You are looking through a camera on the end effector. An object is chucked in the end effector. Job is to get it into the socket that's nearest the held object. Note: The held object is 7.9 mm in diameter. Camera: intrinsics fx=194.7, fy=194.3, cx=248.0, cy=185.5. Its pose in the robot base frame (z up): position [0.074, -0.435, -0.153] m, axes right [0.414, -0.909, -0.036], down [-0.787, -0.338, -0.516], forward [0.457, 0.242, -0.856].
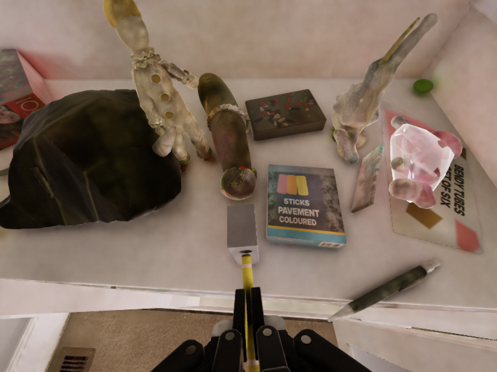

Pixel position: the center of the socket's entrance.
x=245, y=251

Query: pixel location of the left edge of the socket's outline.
x=239, y=252

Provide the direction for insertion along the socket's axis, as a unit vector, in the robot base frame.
[0.88, 0.47, 0.00]

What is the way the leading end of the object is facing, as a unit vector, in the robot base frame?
[0.88, 0.48, 0.00]

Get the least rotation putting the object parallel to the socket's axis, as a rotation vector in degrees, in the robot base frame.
[0, 0, -1]

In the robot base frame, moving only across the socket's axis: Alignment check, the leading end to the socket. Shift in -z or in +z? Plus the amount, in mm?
Can't tell exactly from this view: somewhere between 12.0 mm -z and 4.0 mm +z. A closer look or another angle would help.

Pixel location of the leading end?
x=246, y=254

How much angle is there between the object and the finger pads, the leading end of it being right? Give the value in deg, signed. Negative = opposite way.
-0.6

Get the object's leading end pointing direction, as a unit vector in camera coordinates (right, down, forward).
[-0.08, -0.85, 0.52]

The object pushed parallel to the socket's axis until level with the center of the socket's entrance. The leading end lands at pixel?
x=245, y=251

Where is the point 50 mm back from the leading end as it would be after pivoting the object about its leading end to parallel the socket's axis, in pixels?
x=250, y=328

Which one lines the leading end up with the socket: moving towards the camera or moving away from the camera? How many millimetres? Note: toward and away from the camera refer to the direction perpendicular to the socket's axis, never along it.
Unclear from this view: probably between 11.0 mm towards and 5.0 mm away. A closer look or another angle would help.
